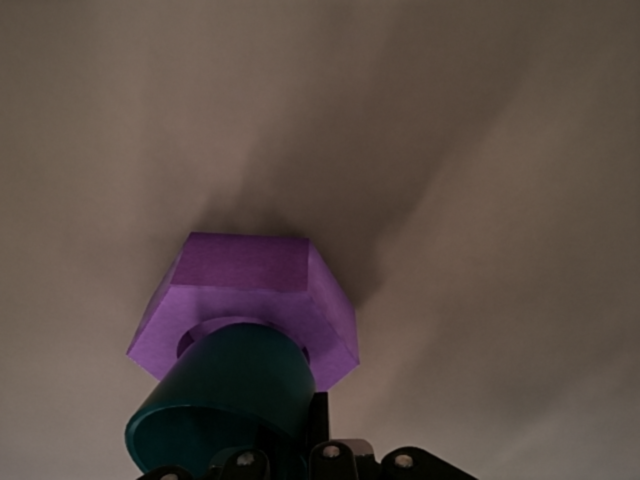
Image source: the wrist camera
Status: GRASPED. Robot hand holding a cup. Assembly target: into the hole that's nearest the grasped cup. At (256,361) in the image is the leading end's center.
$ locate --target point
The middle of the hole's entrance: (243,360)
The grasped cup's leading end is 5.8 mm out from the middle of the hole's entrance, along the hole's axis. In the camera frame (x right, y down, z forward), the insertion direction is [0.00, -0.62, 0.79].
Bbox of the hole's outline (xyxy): [176, 316, 309, 397]
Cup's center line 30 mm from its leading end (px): (232,426)
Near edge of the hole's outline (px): (250,317)
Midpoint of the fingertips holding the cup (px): (301,418)
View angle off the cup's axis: 51 degrees
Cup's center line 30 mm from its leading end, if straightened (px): (245,432)
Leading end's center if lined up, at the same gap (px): (242,372)
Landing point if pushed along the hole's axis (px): (257,350)
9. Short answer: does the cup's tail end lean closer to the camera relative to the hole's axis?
Yes
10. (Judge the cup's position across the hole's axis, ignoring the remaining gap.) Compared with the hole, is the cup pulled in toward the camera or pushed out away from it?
Pulled in
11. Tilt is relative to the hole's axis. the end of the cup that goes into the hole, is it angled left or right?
right
